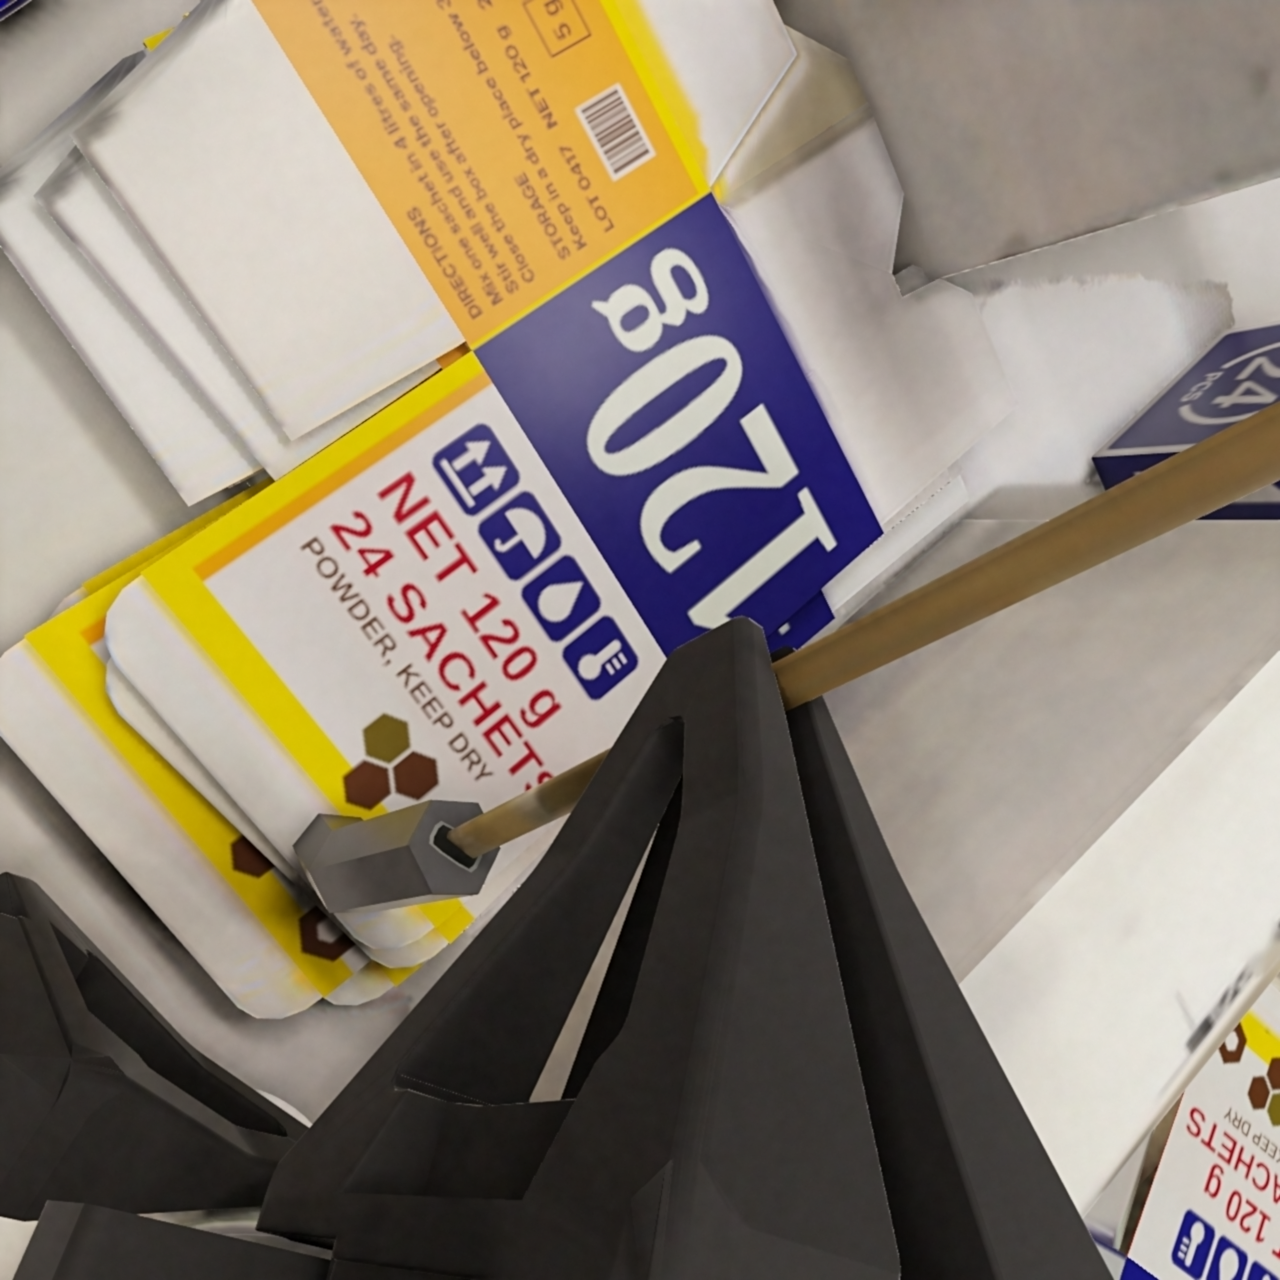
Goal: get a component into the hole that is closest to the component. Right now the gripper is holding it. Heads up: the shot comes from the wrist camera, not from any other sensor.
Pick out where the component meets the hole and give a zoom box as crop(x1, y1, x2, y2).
crop(390, 750, 560, 920)
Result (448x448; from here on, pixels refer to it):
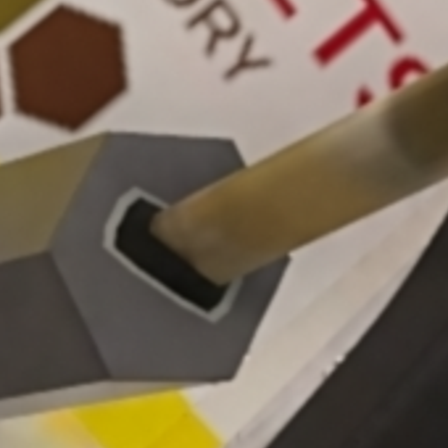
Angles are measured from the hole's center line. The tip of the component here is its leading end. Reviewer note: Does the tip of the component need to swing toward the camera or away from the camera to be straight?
The tip needs to swing 2° away from the camera.
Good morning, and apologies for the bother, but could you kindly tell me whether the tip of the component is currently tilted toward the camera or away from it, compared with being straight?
Toward
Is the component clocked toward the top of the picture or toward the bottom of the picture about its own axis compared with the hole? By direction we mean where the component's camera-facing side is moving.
up
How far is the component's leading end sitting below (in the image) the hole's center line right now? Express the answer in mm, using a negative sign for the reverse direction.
-0.1
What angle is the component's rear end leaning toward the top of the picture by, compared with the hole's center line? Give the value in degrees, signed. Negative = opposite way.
7
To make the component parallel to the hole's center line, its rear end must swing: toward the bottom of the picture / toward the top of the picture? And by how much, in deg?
7° down
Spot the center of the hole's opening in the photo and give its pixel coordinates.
(174,254)
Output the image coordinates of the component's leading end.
(190,248)
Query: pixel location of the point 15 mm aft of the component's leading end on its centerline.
(322,184)
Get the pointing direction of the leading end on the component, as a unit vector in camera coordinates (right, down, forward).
[-0.63, 0.39, 0.67]
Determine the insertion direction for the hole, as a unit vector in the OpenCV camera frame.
[-0.64, 0.27, 0.72]
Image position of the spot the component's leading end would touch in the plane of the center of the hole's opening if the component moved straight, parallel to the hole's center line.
(181,251)
